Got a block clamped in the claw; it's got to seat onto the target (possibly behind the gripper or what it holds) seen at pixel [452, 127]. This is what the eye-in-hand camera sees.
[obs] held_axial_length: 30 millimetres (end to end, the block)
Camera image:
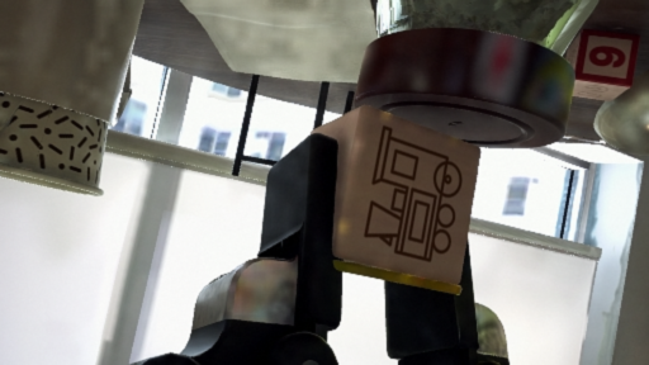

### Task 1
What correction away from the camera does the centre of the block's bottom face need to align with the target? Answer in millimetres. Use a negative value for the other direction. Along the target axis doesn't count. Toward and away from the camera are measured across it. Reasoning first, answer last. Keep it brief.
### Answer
Leading end at [390, 137], target at [452, 127]
Gap along the axis ≈ 5.3 mm
Pushed straight on, it lands at [395, 114]
Its miss has a component of 3.1 px towards the camera
Scale that way ≈ 1.06 px/mm
Offset = 3.1 / 1.06 = 2.9 mm
Final answer: +2.9

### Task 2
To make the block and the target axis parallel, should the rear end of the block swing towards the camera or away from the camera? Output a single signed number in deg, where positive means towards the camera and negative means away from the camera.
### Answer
-5

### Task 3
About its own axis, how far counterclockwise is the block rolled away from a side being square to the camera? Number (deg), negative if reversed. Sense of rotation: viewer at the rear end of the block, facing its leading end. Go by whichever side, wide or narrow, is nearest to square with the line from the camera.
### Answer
-26

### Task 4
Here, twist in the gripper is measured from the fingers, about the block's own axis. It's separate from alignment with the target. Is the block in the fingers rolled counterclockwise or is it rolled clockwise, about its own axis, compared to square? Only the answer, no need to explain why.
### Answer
Counterclockwise
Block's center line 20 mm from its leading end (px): [371, 226]
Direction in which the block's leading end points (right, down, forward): [0.22, -0.96, 0.16]
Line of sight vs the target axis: 77 degrees
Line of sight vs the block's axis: 74 degrees
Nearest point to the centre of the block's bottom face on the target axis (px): [448, 150]
